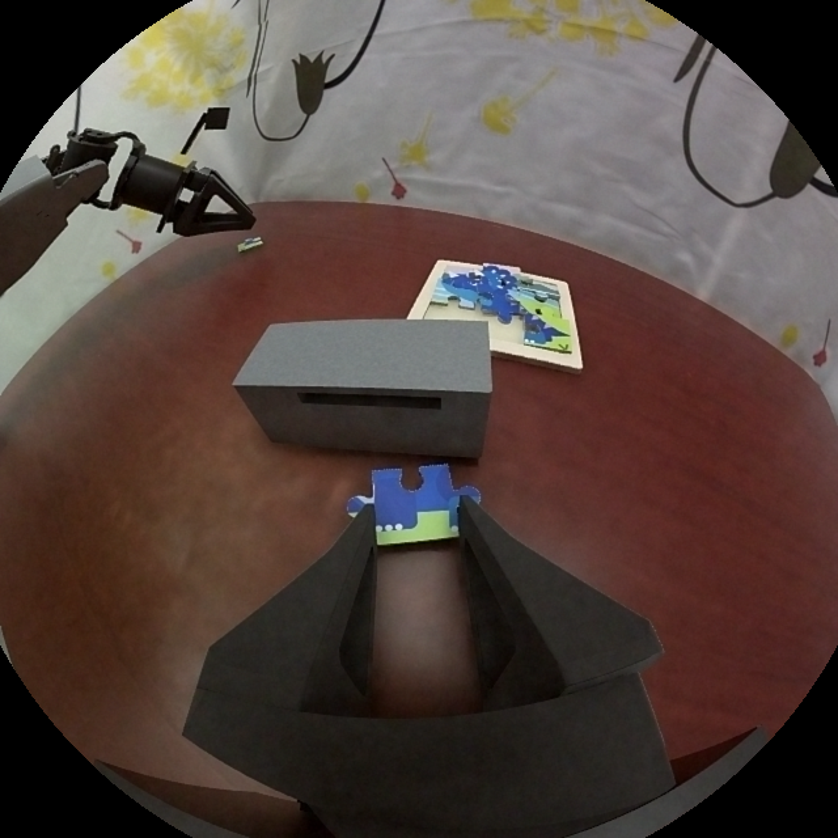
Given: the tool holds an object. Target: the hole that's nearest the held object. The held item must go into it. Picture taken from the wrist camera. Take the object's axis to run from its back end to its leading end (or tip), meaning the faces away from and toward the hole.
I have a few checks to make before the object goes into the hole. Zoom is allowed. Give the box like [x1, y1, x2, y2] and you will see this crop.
[170, 310, 520, 660]
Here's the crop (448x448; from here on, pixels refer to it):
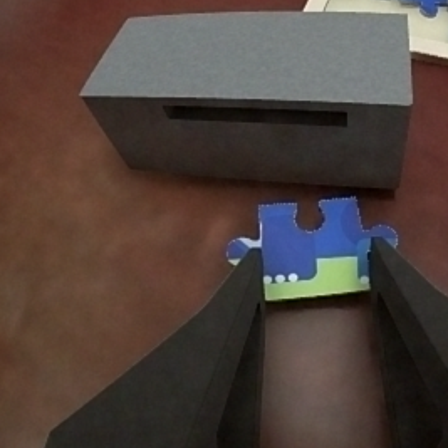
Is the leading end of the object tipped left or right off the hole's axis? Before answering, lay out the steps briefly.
Leading end at (307,203)
20 mm back along its center line: (315,265)
If it were straight, that would be at (298,265)
The difference has a component of 17.0 px right
At about 3.56 px/mm, that's 17.0 / 3.56 = 4.8 mm
Its back end leans asin(4.8 / 20) = 14° that way, so its leading end points left
Answer: Left
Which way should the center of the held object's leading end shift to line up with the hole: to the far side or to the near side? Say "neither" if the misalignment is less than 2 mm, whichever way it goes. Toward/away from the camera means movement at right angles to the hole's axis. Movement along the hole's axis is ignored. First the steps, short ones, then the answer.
Leading end at (307,203), hole at (250,115)
Gap along the axis ≈ 11.3 mm
Pushed straight in, it lands at (312,172)
Its miss has a component of 43.0 px to the far side
Scale that way ≈ 1.98 px/mm
Offset = 43.0 / 1.98 = 21.7 mm
Answer: Near side
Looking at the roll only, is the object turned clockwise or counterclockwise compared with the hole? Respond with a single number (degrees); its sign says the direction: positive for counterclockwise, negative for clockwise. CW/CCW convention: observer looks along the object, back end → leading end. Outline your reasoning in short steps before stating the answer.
Across its leading end, its midline runs from (259,207) to (354,199)
Matched to the hole, that would run from (259,210) to (355,196)
So it's rolled about 7° clockwise
Answer: -7
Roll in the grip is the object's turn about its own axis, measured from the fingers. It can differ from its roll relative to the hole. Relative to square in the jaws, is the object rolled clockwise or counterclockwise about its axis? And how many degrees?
2 degrees clockwise
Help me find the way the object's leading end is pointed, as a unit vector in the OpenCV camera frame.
[-0.13, -0.79, 0.60]
